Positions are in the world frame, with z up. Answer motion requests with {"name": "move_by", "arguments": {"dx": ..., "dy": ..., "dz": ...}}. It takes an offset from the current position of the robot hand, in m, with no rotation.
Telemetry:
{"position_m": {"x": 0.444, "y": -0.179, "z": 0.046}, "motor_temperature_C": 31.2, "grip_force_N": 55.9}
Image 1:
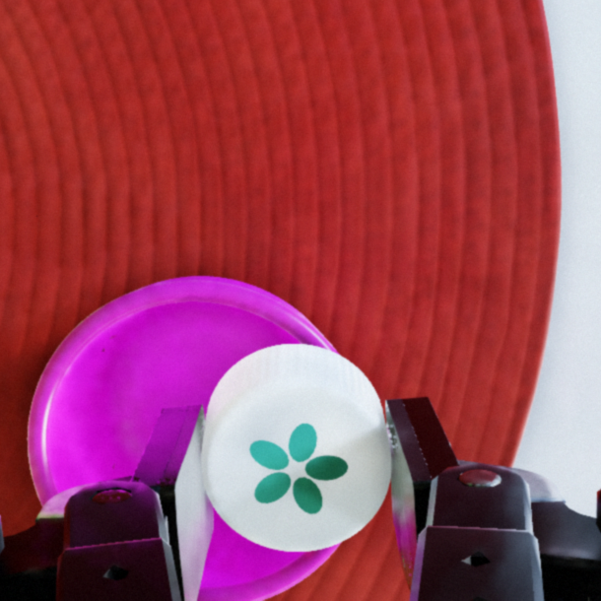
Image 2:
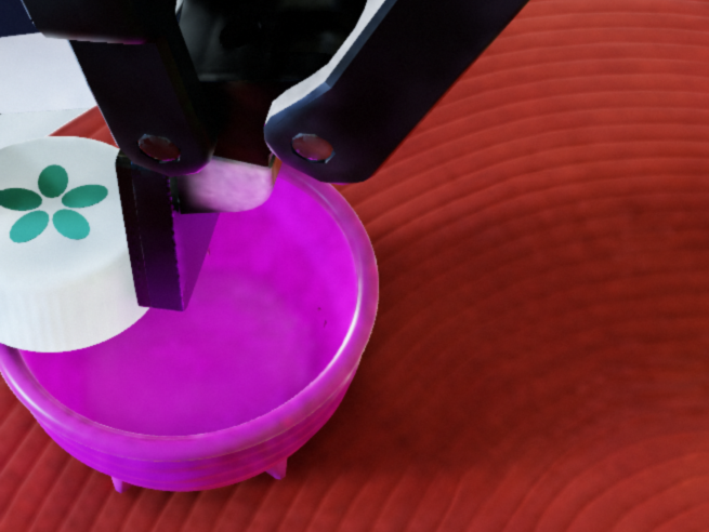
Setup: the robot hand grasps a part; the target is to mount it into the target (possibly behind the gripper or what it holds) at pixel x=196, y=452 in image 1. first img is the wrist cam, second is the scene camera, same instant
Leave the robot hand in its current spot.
{"name": "move_by", "arguments": {"dx": 0.000, "dy": 0.000, "dz": 0.000}}
